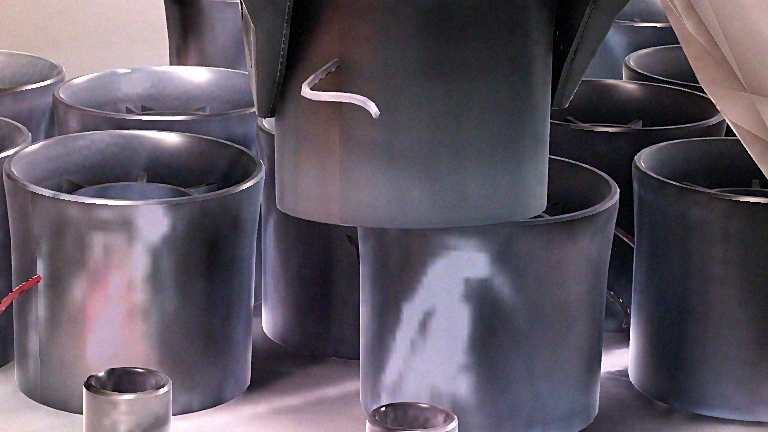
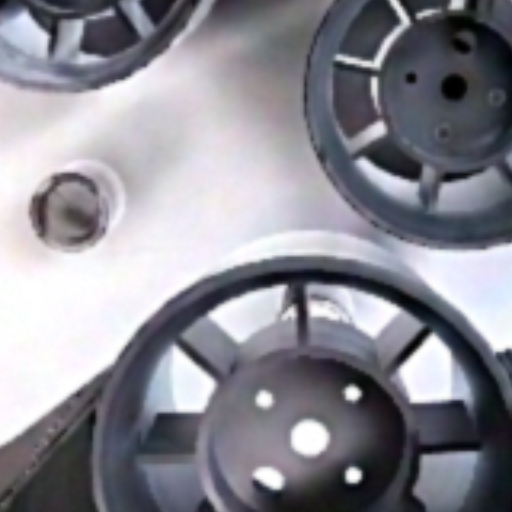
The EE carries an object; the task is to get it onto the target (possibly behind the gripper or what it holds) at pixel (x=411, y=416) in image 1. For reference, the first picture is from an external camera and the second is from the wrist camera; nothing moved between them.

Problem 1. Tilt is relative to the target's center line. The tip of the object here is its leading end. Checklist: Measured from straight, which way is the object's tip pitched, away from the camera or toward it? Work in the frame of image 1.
The tip is pitched 6° toward the camera.
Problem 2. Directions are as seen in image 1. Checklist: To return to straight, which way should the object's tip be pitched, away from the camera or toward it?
The tip should be pitched 6° away from the camera.
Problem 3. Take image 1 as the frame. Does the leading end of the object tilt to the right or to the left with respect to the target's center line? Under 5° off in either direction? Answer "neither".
neither
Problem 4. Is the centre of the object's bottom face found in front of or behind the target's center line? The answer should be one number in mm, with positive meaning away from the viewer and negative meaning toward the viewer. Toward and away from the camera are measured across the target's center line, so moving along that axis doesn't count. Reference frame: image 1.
5.6
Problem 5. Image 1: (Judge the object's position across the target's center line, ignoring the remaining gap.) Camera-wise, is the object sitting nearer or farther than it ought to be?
farther
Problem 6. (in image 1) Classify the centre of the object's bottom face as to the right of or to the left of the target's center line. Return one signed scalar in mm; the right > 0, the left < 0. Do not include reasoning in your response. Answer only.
-1.5
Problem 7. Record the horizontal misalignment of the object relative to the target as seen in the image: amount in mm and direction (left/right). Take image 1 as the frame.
1.5 mm left
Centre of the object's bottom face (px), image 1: [411, 204]
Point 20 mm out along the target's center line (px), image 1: [415, 319]
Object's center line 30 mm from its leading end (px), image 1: [412, 50]
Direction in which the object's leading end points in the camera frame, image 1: [-0.01, 0.98, 0.18]
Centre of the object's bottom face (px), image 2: [311, 378]
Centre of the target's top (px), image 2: [314, 335]
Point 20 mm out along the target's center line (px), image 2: [313, 367]
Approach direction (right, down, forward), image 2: [-0.01, -0.20, 0.98]
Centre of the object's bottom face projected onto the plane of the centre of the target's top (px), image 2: [313, 310]
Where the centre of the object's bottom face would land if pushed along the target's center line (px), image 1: [404, 406]
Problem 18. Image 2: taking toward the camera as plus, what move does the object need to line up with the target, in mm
-5.8 mm
